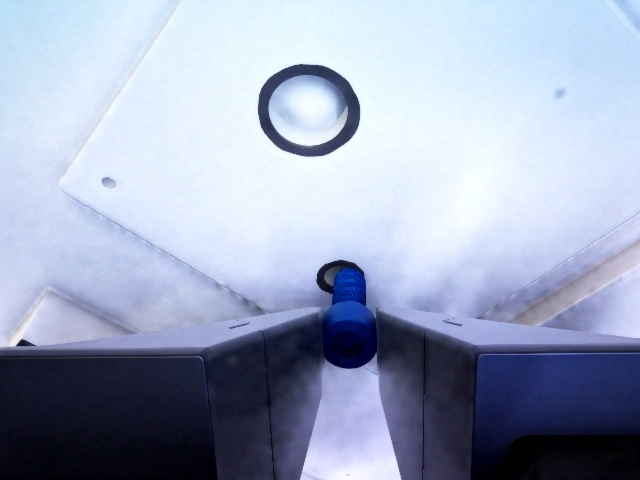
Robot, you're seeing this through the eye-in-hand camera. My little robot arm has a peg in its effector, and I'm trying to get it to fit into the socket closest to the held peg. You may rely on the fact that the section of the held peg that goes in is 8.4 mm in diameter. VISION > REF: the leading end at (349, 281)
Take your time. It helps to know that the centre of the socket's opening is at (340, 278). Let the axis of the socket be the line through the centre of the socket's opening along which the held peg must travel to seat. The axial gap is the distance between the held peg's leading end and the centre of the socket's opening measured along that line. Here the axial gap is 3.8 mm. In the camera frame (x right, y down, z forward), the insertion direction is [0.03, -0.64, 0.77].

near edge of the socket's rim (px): (340, 265)
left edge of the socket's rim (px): (323, 278)
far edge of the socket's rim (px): (340, 289)
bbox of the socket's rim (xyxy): [323, 265, 356, 289]
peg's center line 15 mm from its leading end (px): (349, 311)
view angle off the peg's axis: 27°
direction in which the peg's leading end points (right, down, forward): [0.04, -0.40, 0.92]
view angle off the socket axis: 43°
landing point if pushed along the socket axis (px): (349, 271)
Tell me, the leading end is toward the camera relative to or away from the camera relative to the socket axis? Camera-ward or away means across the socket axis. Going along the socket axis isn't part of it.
toward
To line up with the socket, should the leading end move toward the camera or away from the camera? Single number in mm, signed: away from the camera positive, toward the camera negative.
2
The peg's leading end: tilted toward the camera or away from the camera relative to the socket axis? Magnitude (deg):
away, 16°
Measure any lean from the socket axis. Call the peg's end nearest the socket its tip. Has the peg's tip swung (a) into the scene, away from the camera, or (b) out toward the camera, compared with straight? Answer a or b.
a
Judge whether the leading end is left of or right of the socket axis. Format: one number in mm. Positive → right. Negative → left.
2
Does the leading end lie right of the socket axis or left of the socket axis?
right
